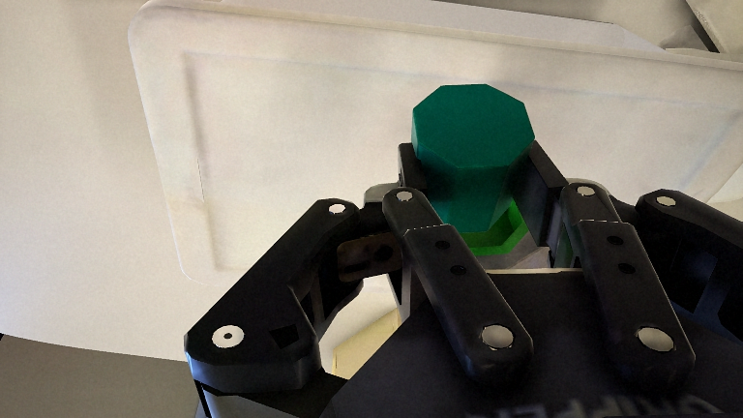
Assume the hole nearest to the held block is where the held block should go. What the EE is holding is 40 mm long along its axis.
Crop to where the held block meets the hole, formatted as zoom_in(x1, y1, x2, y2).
zoom_in(320, 50, 580, 310)
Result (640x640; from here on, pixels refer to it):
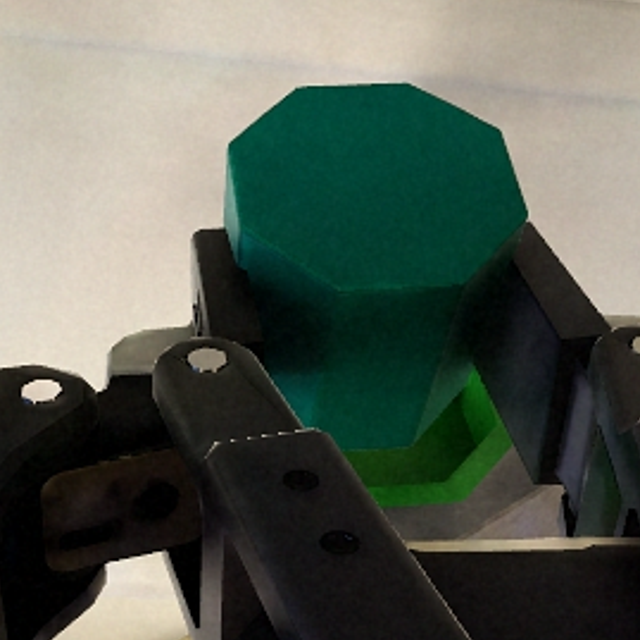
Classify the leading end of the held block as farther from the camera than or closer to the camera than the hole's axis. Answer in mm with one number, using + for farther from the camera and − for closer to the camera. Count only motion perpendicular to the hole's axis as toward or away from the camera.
-3
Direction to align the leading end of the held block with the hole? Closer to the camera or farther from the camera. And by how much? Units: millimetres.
Farther, 3 mm
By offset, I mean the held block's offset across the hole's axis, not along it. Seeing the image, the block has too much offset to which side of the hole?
The left
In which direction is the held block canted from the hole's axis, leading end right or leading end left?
Left
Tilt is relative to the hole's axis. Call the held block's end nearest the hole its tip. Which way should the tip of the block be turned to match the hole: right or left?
Right
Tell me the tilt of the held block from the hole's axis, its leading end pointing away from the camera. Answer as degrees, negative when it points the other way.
11
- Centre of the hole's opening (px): [368, 397]
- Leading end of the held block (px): [338, 352]
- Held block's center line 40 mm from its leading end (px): [375, 173]
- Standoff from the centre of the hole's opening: 12 mm
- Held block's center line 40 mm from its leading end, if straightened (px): [359, 136]
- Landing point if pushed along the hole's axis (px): [333, 407]
